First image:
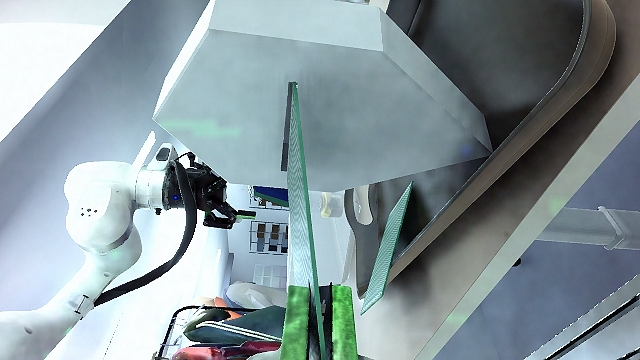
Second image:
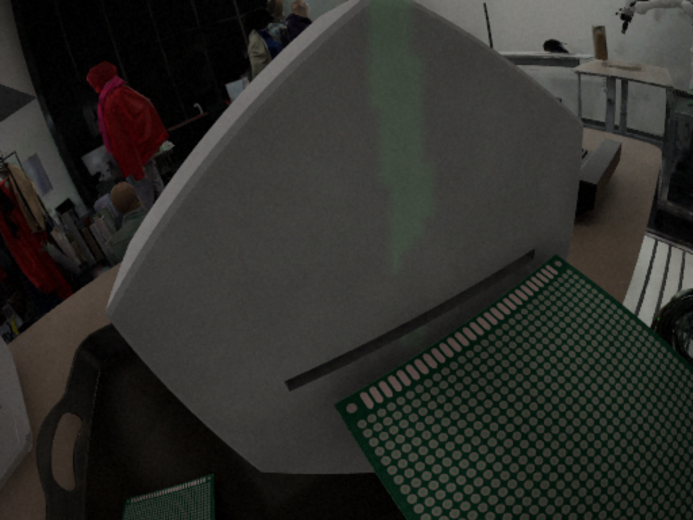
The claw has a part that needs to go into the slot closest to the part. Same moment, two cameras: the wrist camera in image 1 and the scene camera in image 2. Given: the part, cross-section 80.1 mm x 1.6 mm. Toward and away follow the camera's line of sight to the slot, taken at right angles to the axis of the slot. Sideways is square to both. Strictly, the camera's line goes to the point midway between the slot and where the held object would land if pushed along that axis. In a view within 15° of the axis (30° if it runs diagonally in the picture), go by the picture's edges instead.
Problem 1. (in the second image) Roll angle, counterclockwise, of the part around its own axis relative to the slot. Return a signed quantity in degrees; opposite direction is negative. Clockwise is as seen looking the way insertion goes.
+1.5

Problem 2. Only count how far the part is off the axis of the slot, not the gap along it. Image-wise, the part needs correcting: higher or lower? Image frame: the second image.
Lower

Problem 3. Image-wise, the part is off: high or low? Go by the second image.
High

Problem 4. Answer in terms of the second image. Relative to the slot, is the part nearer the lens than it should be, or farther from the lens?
Farther

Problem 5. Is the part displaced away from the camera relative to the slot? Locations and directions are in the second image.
Yes

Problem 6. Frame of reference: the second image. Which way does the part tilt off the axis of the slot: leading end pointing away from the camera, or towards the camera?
towards

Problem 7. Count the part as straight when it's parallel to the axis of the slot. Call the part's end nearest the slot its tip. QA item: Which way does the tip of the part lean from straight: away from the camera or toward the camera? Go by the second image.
The tip leans 8.0° toward the camera.
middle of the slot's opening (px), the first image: [287, 133]
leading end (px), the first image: [290, 136]
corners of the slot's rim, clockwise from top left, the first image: [288, 81], [297, 82], [287, 171], [280, 171]
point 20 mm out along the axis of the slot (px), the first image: [285, 162]
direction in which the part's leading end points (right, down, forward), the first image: [-0.11, -0.83, 0.54]
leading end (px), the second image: [467, 321]
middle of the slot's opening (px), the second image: [431, 314]
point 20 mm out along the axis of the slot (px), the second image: [479, 363]
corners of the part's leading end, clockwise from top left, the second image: [333, 403], [555, 253], [554, 257], [335, 405]
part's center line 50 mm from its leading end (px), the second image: [603, 460]
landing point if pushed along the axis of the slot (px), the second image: [452, 307]
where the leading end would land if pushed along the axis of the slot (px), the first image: [291, 126]

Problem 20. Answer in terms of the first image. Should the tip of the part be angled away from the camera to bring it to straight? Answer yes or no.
no

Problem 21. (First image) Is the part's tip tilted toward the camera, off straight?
No.
